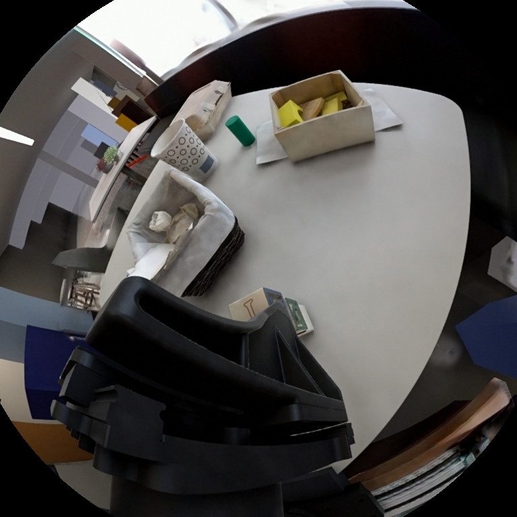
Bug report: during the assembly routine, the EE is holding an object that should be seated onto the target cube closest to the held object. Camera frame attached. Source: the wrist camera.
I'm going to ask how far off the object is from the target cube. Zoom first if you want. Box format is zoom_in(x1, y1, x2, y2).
zoom_in(230, 280, 330, 380)
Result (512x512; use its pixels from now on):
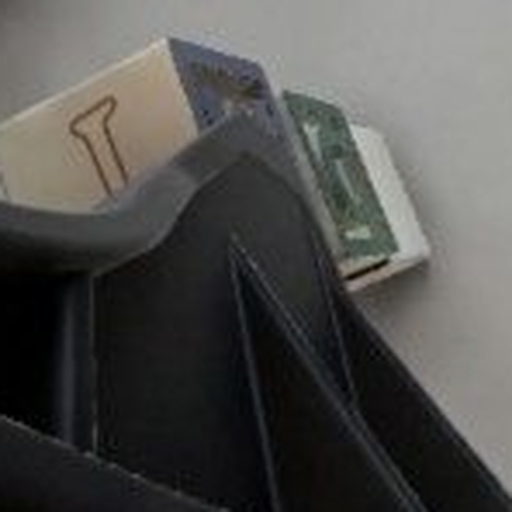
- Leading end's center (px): (210,193)
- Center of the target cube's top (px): (233,208)
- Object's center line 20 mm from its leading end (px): (141,191)
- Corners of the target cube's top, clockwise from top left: (127,161), (282,86), (350,258), (184,325)
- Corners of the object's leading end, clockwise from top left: (102,143), (261,63), (331,247), (159,316)
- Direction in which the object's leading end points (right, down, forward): [0.52, 0.26, 0.81]
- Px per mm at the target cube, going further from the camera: 5.7
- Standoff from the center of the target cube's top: 10 mm
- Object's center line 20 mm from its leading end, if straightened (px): (146,189)
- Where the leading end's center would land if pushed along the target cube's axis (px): (238,195)
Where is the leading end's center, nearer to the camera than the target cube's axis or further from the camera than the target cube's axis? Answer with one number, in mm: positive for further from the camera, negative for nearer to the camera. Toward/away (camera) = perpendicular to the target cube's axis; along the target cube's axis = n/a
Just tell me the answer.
-1
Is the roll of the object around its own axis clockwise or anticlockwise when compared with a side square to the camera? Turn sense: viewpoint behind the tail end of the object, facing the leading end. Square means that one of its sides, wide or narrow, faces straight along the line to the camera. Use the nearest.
Anticlockwise
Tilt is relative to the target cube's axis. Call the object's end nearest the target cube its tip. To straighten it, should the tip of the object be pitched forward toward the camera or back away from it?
The tip should be pitched back away from the camera.
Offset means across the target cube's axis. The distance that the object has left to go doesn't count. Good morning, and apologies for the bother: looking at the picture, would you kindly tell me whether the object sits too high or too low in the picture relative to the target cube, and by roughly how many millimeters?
Too high, by 2 mm
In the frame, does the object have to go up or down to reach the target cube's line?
It has to go down in the frame.
